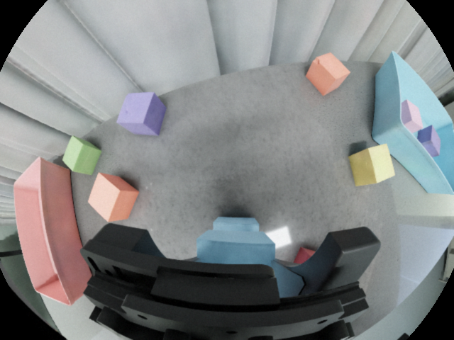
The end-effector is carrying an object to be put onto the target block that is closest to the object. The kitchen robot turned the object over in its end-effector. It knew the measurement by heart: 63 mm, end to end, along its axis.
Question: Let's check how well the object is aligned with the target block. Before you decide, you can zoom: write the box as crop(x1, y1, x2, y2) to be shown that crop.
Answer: crop(190, 190, 290, 290)
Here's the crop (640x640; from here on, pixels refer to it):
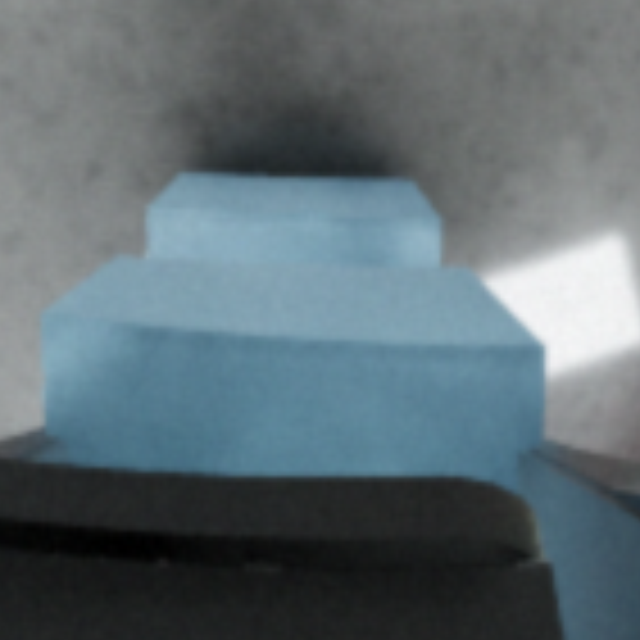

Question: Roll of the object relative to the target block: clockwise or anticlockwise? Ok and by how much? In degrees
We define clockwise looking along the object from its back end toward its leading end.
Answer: 0 degrees
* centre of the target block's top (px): (289,364)
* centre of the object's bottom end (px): (287,426)
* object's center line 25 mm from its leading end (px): (285,470)
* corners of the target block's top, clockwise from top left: (146,205), (443,213), (426,507), (141,497)
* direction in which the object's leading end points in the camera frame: [0.06, 0.22, 0.97]
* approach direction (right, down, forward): [0.06, 0.15, 0.99]

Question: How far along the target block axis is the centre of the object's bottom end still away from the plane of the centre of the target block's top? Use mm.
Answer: Can't tell exactly at this size: about 16 to 39 mm. A closer look would settle it.
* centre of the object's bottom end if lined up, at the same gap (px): (286,421)
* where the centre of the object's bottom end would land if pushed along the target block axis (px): (290,369)
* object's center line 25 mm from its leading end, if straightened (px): (284,481)
